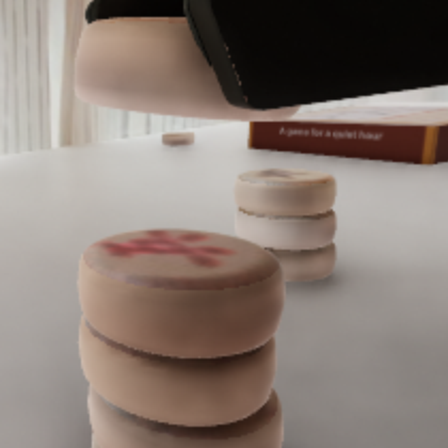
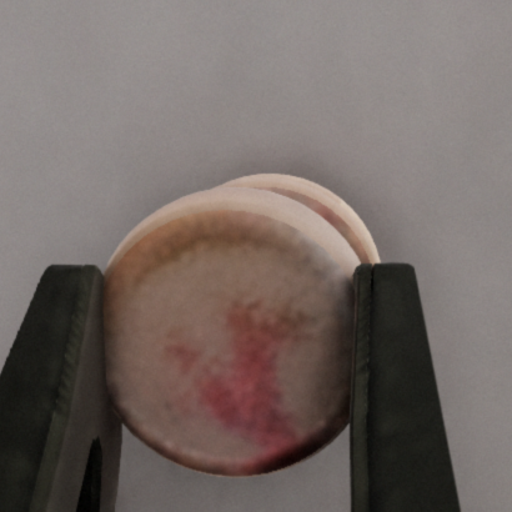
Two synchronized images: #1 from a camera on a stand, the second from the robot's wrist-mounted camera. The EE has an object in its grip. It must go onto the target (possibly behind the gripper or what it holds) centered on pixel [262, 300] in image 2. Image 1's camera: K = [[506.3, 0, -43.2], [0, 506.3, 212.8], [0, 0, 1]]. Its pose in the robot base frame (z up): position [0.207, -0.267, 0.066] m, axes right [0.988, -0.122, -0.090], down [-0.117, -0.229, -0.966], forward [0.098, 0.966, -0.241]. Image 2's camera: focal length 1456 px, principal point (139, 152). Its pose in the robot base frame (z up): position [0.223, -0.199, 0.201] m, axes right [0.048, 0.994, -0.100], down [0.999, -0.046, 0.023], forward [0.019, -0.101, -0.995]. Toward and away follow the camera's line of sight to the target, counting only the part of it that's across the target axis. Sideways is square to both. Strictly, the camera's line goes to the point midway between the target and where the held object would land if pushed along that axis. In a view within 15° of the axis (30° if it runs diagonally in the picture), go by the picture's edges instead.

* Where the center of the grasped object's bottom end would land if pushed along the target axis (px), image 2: (245, 291)
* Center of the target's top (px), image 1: (174, 251)
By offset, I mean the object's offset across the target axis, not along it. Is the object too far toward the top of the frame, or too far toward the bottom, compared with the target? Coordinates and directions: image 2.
Too far toward the top
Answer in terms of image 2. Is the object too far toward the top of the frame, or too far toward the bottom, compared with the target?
Too far toward the top
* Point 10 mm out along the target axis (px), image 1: (175, 181)
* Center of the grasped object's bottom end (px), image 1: (176, 109)
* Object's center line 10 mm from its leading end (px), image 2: (228, 347)
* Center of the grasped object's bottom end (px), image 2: (239, 315)
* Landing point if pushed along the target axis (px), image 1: (174, 256)
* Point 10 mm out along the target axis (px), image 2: (260, 312)
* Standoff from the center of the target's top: 20 mm
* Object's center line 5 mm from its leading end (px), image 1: (184, 69)
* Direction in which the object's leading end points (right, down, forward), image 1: [-0.06, 0.95, 0.30]
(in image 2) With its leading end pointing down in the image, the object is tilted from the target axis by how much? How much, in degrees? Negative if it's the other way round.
-9
